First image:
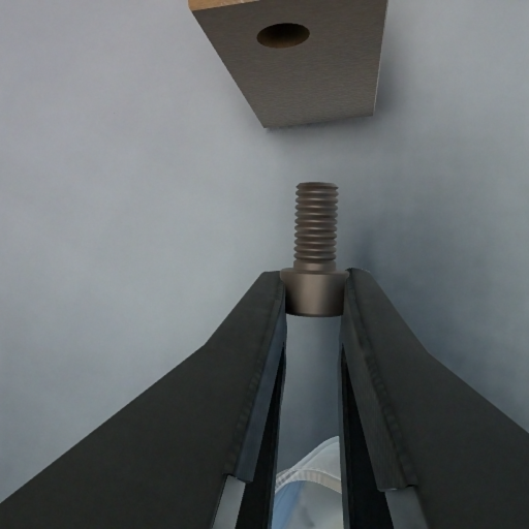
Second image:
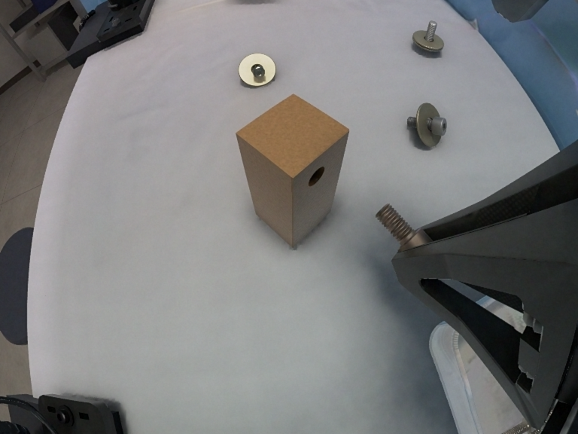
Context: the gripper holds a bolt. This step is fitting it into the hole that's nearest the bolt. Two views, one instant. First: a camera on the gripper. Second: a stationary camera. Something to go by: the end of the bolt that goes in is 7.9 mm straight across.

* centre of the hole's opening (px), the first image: (283, 36)
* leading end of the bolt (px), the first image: (317, 183)
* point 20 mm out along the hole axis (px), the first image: (289, 138)
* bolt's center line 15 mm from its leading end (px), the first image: (314, 264)
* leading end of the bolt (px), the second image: (381, 209)
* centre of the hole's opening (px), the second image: (316, 176)
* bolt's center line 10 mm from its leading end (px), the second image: (398, 227)
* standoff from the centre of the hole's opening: 30 mm
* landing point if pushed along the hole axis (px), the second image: (324, 165)
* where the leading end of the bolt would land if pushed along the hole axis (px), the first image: (306, 23)
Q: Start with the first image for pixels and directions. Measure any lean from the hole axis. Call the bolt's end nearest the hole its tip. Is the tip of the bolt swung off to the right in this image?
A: Yes.
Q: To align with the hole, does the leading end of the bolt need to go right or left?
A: left
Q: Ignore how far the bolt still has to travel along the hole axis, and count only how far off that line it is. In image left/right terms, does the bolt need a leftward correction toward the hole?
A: Yes
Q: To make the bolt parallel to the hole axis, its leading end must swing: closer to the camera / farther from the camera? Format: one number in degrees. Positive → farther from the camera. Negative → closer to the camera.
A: +5.2
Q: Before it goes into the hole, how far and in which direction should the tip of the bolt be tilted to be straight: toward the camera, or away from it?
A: 5.2° away from the camera
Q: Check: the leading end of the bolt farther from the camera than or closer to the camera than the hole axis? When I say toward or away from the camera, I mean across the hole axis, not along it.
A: closer
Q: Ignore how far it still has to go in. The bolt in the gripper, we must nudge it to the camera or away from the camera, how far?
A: Away from the camera, 4 mm.
